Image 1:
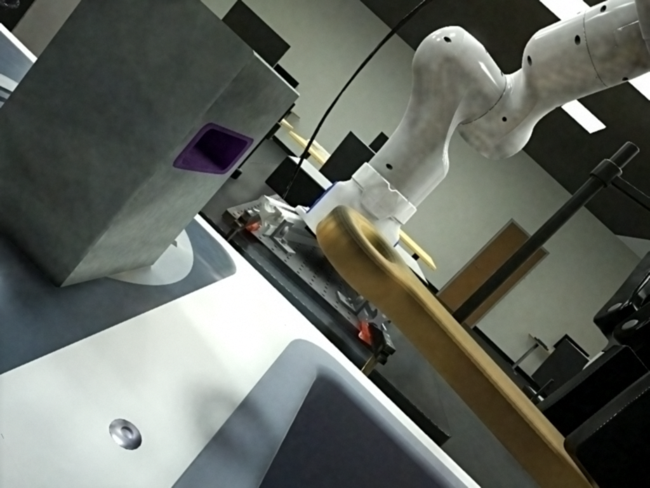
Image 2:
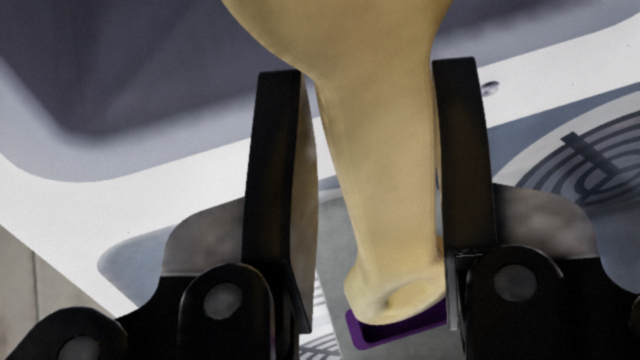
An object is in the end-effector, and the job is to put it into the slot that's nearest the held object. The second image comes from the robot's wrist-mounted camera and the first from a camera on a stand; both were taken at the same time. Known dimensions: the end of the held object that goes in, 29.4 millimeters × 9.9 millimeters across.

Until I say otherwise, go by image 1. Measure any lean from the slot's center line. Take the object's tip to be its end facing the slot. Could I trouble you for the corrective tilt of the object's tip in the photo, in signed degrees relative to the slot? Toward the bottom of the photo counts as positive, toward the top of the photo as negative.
+5°
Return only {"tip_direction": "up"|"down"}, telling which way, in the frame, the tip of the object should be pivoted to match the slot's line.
{"tip_direction": "down"}
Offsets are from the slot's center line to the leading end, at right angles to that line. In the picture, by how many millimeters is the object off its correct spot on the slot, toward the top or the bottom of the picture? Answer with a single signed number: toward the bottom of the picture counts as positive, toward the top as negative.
-8.3 mm
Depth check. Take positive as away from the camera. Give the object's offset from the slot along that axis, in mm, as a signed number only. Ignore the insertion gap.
+0.7
